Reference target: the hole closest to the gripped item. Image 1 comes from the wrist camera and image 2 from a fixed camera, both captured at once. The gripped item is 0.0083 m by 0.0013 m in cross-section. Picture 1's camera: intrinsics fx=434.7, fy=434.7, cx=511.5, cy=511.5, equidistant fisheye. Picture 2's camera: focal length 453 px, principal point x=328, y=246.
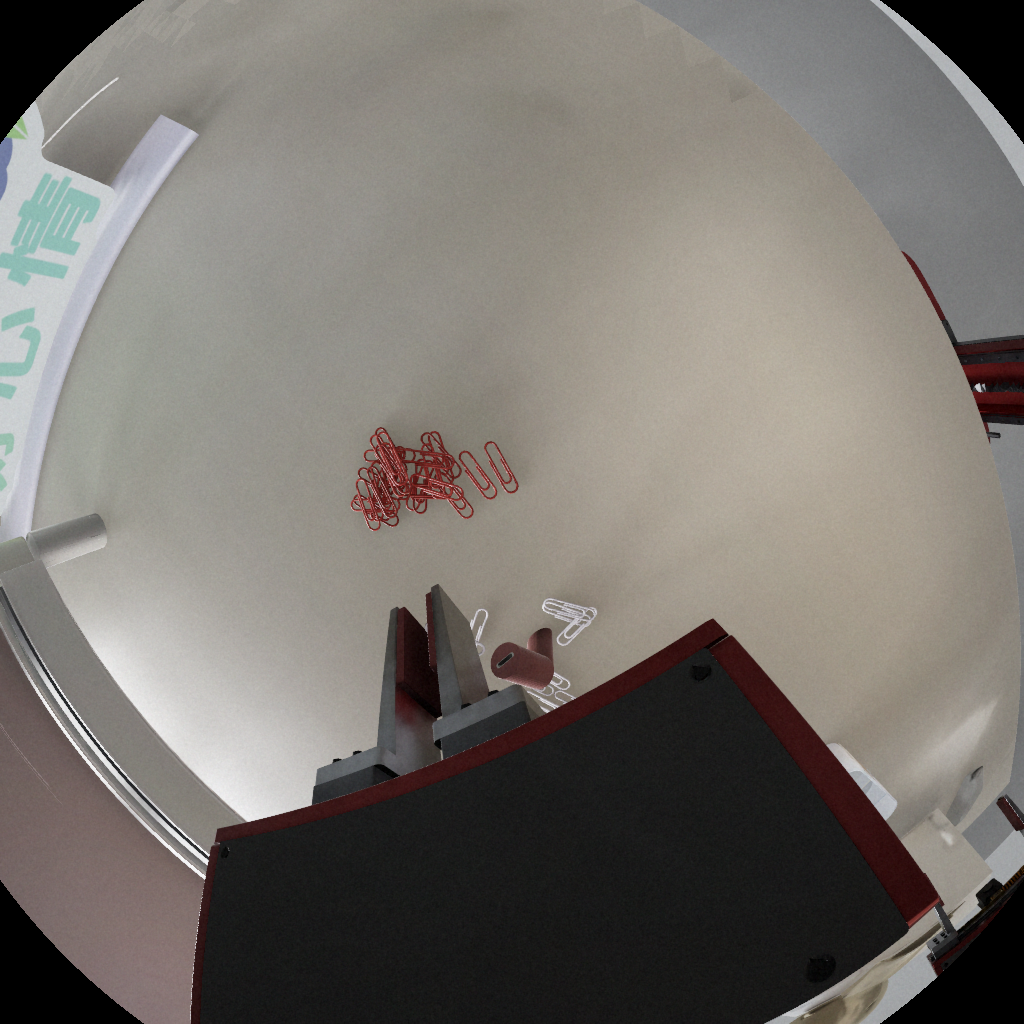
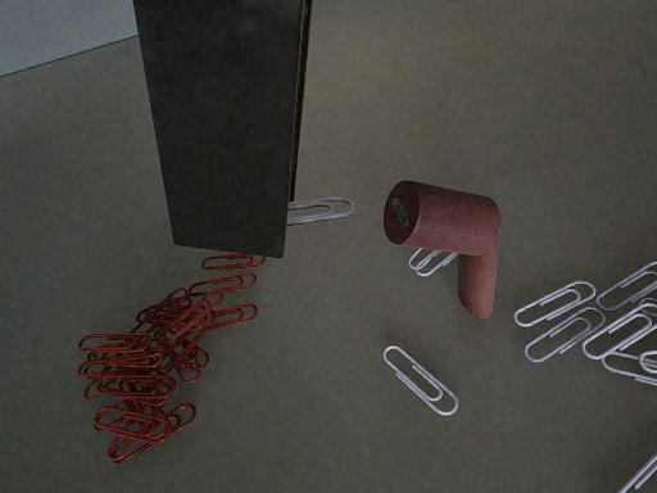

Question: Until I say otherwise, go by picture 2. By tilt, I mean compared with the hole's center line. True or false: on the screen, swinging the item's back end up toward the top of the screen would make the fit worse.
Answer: False
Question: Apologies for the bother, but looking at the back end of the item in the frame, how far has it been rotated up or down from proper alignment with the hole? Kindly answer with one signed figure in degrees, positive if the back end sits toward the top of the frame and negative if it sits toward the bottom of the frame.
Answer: -17°
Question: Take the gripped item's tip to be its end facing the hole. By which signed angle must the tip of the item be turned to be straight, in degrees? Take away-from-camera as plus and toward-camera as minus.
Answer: +3°
